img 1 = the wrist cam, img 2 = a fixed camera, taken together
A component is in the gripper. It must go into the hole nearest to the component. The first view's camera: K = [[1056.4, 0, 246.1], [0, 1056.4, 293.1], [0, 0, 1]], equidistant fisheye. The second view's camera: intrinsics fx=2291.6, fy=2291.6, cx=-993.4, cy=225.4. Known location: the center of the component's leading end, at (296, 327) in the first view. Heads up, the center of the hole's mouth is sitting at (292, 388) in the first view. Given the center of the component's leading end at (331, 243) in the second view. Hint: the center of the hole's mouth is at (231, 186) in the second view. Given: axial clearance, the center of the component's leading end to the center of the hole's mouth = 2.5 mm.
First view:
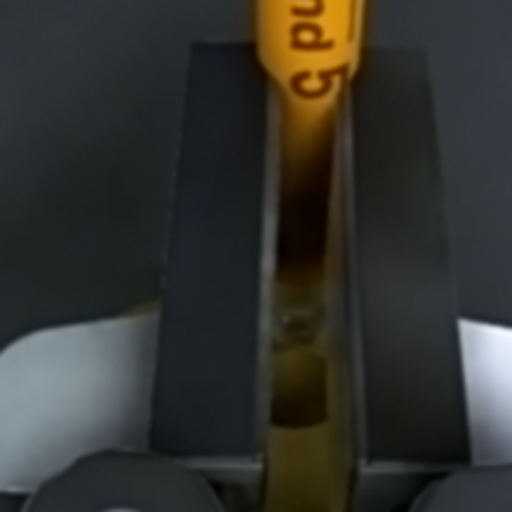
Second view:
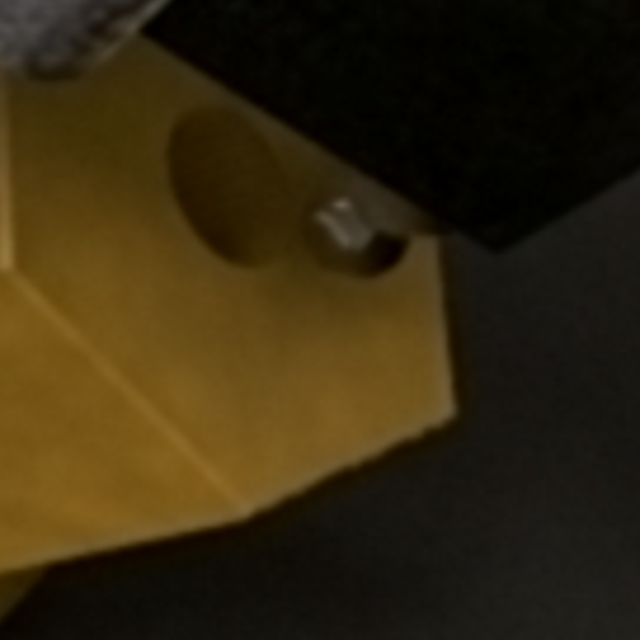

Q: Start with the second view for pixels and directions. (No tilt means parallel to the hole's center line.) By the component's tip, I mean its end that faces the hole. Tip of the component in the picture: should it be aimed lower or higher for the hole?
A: higher
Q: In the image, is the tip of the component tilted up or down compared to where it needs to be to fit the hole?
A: down
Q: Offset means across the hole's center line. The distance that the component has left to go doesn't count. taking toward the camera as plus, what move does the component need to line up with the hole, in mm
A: +3 mm
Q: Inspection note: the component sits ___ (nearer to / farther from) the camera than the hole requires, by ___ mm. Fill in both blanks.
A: Farther from, 3 mm
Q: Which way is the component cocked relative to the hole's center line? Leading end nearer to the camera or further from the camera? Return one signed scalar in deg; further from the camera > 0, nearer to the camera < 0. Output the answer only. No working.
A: +7
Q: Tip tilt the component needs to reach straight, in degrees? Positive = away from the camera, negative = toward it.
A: -7°
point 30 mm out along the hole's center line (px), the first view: (303, 118)
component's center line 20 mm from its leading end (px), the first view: (301, 193)
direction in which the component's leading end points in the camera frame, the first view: [0.01, 0.60, 0.80]
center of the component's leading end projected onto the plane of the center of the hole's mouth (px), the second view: (295, 255)
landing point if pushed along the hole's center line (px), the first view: (295, 346)
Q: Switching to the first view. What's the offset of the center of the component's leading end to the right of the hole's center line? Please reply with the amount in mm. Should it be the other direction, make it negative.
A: 0
